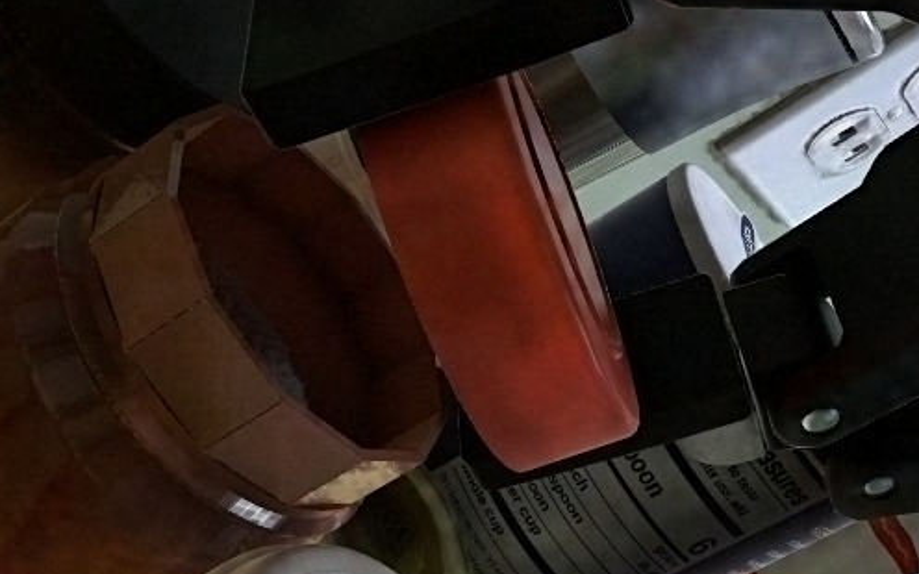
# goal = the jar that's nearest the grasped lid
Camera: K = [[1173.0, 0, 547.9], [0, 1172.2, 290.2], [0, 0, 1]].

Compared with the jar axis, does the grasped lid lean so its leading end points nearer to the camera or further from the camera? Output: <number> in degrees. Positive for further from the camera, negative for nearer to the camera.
-9
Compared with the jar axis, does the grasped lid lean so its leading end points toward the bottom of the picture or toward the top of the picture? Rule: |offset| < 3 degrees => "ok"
Up
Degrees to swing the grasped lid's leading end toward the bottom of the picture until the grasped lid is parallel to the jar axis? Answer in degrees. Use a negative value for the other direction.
12
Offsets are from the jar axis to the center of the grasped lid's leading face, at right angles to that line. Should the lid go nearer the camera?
Yes
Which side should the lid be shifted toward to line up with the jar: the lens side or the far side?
the lens side
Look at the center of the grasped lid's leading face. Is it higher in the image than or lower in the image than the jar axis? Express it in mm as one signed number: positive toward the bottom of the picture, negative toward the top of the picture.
4.6
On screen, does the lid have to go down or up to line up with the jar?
Up
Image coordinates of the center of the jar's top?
[323, 280]
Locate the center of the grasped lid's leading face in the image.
[445, 248]
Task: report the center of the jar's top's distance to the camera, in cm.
14.2 cm
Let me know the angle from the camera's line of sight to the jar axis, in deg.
65 degrees
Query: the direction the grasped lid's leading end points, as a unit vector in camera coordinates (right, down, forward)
[-0.93, 0.34, 0.11]
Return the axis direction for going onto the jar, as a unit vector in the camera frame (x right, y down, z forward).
[-0.82, 0.50, 0.28]
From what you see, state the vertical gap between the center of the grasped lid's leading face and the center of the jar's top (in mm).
14.2 mm
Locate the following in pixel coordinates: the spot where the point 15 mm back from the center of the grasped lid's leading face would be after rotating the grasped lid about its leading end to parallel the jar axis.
[550, 181]
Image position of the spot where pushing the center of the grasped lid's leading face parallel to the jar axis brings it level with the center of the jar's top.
[351, 307]
